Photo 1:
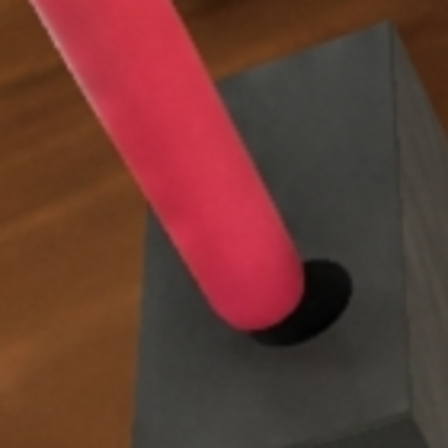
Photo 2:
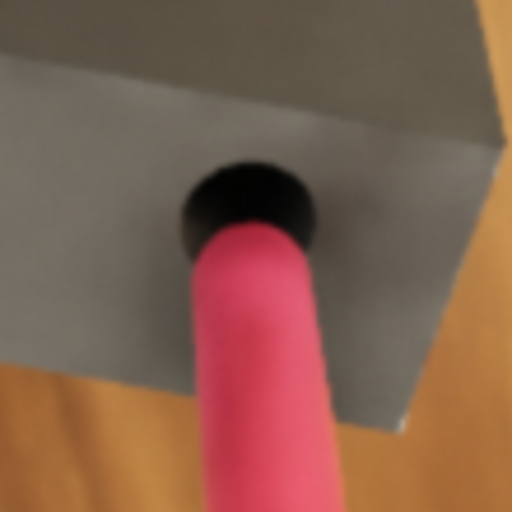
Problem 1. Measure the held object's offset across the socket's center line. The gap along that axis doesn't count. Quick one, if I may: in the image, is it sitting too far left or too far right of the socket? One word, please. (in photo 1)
left
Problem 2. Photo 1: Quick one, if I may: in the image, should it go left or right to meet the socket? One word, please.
right
